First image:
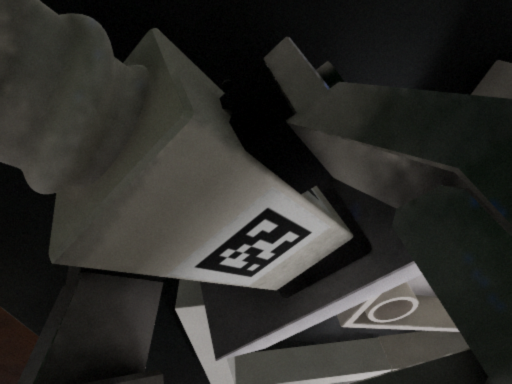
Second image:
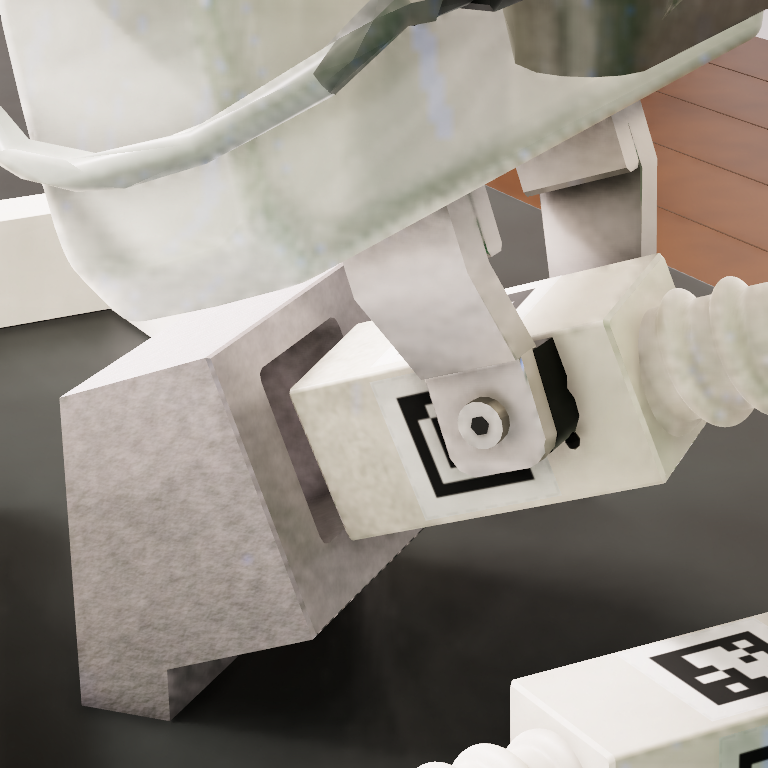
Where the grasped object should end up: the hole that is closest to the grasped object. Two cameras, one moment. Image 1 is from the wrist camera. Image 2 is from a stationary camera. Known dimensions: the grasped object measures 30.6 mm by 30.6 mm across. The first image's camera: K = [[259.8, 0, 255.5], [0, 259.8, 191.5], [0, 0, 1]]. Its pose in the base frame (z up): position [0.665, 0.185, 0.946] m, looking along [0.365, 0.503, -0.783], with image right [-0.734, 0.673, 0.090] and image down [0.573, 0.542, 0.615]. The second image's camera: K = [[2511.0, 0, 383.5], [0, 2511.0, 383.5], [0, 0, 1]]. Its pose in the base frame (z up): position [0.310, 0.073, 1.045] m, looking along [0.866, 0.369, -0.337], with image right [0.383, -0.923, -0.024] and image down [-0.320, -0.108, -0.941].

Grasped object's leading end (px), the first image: x=291, y=226
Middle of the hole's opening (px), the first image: x=302, y=230
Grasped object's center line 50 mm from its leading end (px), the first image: x=170, y=163
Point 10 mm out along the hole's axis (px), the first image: x=287, y=224
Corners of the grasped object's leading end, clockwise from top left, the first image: x=243, y=219, x=304, y=169, x=355, y=237, x=276, y=291
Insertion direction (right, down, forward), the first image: [0.60, 0.30, 0.74]
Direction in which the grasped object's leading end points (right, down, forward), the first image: [0.57, 0.34, 0.75]
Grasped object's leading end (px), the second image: x=352, y=430
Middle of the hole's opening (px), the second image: x=329, y=427
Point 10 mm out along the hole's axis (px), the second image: x=377, y=415
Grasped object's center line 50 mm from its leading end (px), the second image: x=599, y=379
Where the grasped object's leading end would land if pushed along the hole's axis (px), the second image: x=337, y=434
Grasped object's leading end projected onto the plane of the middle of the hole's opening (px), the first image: x=295, y=228

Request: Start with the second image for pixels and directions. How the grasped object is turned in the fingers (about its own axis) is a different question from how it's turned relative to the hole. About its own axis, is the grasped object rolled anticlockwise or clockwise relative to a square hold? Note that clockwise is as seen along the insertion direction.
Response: Anticlockwise

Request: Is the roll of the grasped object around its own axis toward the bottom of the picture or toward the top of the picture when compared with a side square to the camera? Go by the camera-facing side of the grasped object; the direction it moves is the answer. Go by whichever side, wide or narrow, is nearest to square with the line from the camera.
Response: Down

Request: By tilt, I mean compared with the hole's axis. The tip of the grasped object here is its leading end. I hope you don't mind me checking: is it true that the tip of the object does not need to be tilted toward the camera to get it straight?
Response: No

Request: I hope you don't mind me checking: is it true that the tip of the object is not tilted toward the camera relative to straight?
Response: Yes

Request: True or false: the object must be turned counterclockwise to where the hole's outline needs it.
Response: False

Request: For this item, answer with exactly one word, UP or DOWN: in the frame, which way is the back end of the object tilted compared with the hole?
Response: DOWN

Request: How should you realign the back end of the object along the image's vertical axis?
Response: Tilt it up

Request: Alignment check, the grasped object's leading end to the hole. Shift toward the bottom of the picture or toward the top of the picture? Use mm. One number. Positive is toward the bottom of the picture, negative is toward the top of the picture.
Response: -1.5

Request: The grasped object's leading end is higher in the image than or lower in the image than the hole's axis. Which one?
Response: Lower

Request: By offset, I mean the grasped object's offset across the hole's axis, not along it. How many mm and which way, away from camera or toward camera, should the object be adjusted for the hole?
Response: 2.3 mm toward the camera.

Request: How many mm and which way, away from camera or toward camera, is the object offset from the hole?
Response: 2.3 mm away from the camera.
